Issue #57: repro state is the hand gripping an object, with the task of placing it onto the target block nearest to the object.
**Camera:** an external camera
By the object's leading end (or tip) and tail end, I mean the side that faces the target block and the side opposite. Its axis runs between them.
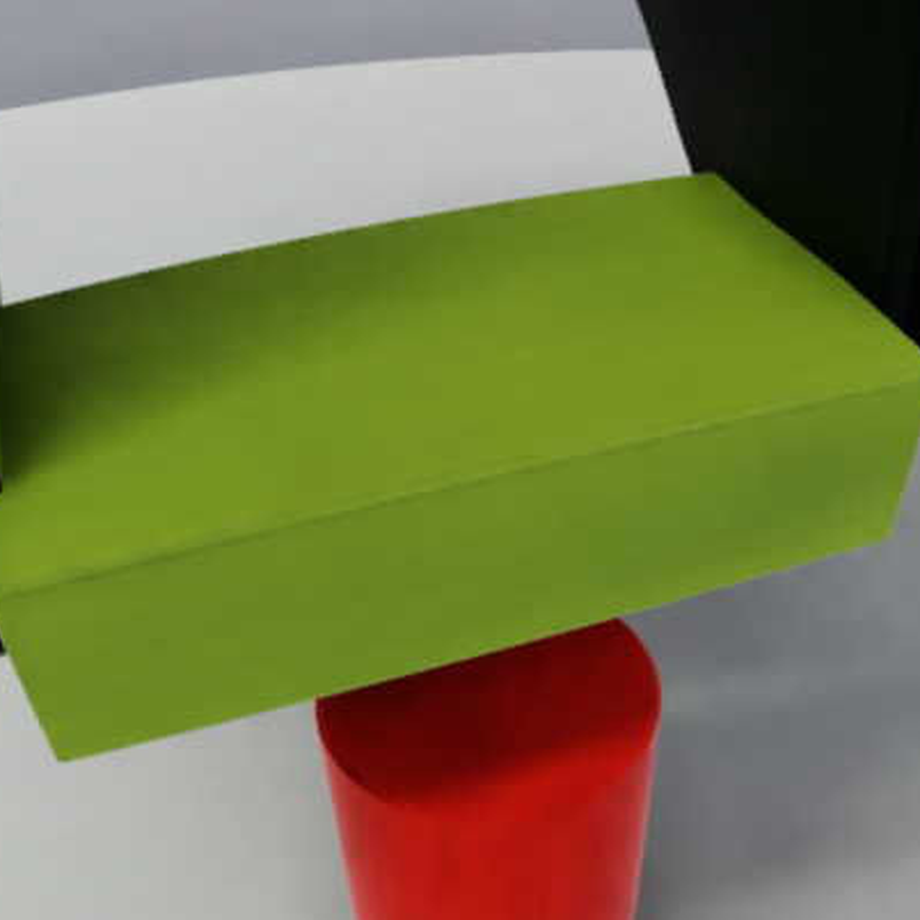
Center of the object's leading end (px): (440, 501)
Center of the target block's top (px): (487, 683)
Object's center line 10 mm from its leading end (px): (435, 367)
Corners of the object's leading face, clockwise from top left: (28, 471), (699, 323), (891, 541), (57, 768)
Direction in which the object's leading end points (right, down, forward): [0.05, 0.71, 0.70]
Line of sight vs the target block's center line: 45°
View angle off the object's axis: 49°
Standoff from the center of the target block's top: 15.8 mm
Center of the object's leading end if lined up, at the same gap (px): (478, 500)
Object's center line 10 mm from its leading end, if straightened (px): (429, 358)
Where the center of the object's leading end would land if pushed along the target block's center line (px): (453, 684)

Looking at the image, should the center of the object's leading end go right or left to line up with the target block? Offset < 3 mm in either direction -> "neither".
neither

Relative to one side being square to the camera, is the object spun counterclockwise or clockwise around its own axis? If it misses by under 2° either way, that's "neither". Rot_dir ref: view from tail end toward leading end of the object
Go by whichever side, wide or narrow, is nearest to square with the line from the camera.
Counterclockwise

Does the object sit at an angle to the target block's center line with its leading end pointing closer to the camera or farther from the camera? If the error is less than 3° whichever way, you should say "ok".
Farther

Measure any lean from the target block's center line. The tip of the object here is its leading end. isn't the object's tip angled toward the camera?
no

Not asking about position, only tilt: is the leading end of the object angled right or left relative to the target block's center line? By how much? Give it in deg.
Left, 2°

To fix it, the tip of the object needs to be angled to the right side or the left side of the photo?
It needs to be angled to the right side.
